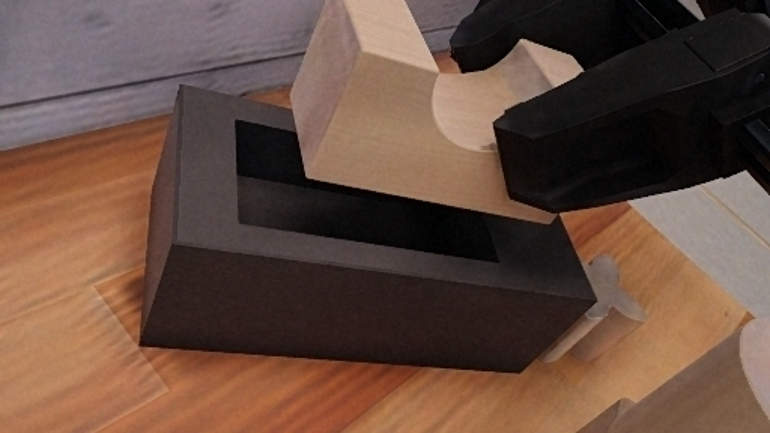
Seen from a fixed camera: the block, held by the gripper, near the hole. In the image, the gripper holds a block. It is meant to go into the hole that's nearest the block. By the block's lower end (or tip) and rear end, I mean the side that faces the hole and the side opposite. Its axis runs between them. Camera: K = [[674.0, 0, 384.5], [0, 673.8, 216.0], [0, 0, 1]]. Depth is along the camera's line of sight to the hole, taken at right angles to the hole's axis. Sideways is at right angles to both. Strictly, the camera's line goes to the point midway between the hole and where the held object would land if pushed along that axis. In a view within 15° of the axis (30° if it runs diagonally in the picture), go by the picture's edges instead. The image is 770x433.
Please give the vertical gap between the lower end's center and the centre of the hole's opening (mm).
13.7 mm
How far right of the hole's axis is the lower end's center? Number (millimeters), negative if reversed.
6.7
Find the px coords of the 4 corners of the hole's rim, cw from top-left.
(234, 118), (467, 168), (499, 263), (238, 223)
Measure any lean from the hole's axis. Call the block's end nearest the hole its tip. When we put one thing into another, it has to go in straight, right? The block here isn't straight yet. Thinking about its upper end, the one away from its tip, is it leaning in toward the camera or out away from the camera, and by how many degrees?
Out away from the camera, 5 degrees.
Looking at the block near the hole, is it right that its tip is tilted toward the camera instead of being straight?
Yes
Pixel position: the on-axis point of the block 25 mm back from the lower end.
(473, 70)
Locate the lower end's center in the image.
(421, 161)
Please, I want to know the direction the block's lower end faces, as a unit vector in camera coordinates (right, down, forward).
[-0.40, 0.71, 0.58]
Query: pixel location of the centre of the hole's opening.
(369, 192)
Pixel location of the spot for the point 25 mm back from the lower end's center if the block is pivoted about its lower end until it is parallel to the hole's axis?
(475, 76)
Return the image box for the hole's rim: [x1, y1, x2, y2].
[234, 118, 499, 263]
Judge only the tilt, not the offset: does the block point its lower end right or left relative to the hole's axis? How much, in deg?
Right, 2°
